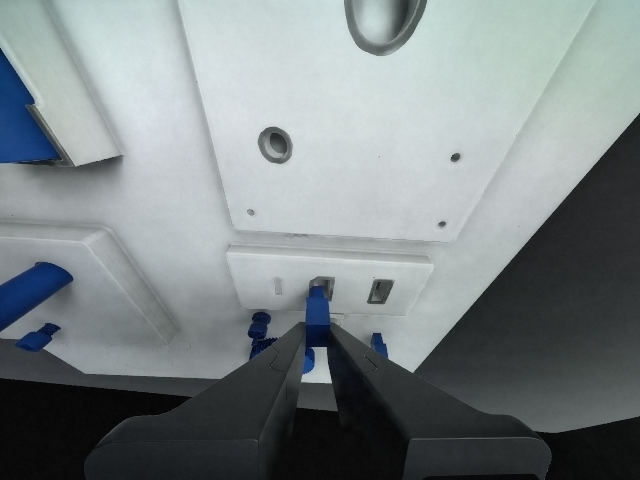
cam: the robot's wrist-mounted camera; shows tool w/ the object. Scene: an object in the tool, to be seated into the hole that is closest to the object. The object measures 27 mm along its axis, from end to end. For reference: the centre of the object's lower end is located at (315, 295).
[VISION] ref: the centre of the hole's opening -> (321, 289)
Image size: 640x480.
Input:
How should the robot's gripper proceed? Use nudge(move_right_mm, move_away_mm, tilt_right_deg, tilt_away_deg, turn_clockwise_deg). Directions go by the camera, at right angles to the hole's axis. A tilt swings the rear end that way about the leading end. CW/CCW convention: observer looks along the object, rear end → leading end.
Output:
nudge(3.4, -3.8, -3, 2, 0)

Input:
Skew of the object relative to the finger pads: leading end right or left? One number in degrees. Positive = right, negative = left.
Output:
-1.1
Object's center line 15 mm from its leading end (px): (316, 316)
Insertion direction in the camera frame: [0.01, -0.58, 0.81]
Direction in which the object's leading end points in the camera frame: [-0.04, -0.55, 0.83]
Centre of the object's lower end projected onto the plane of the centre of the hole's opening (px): (315, 293)
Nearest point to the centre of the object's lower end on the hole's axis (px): (321, 291)
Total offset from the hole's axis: 5.1 mm
